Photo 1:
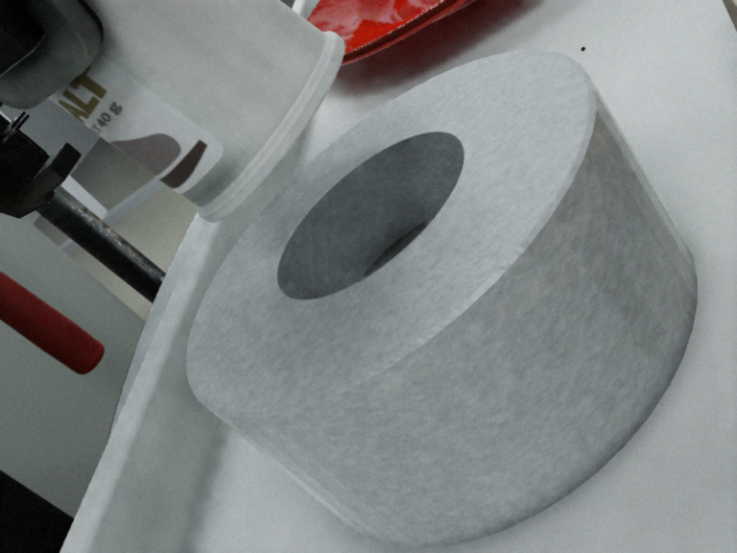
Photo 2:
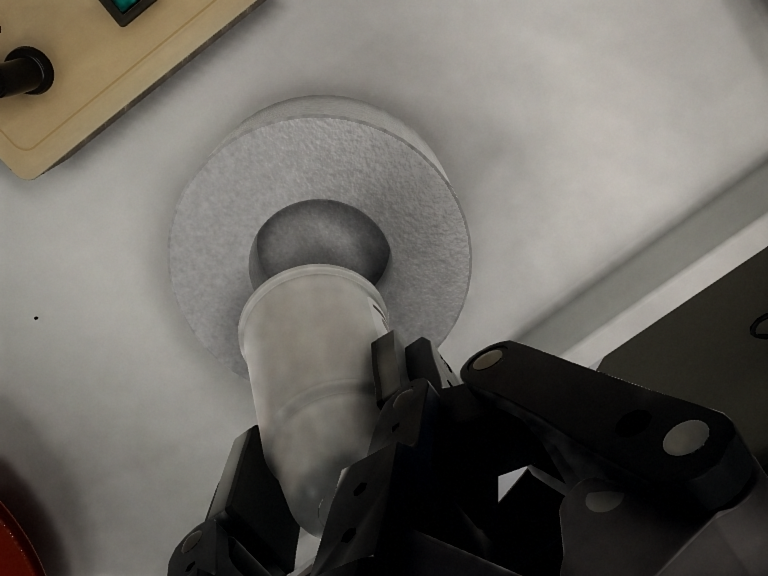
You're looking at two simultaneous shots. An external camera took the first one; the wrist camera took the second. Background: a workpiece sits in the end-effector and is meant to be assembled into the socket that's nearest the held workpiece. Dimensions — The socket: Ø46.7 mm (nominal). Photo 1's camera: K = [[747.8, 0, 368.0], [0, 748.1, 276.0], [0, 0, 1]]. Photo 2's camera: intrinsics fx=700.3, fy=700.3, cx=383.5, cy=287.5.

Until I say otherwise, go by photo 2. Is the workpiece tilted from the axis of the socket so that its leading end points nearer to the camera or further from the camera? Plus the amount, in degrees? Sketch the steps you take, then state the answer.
Leading end at (314, 328)
50 mm back along its center line: (338, 442)
If it were straight, that would be at (303, 423)
The difference has a component of 19.1 px further from the camera
At about 3.53 px/mm, that's 19.1 / 3.53 = 5.4 mm
Its back end leans asin(5.4 / 50) = 6° that way, so its leading end points nearer to the camera
Answer: Nearer, 6°

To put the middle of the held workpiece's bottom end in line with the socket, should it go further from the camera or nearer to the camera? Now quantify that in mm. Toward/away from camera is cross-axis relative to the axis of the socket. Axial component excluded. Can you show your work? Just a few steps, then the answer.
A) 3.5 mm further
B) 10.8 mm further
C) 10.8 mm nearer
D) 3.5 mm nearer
Photo 2: leading end at (314, 328), socket at (321, 268)
Photo 1: leading end at (273, 130), socket at (365, 211)
Let g be the gap along the axis, d the offset away from photo 2's camera, and s the offset to the right in photo 2
s ≈ 0.1 mm
In photo 2 it looks 18.2 mm out along the axis: 0.37 g + 0.93 d = 18.2
In photo 1 it looks 24.3 mm out along the axis: 0.92 g + 0.38 d - 0.13 s = 24.3
Solving: g = 22.0 mm, d = 10.8 mm
Answer: C
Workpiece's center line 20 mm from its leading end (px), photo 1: (189, 67)
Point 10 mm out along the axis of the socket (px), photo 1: (335, 176)
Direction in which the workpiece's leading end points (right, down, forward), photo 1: [0.75, 0.53, 0.40]
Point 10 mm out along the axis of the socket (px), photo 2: (319, 280)
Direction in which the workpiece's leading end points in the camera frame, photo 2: [-0.20, -0.50, 0.84]
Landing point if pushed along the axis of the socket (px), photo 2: (317, 299)
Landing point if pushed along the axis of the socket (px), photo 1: (341, 207)

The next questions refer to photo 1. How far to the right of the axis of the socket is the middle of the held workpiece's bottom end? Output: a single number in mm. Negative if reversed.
-3.4

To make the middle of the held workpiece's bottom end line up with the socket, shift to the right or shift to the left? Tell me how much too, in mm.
Right, 3.4 mm
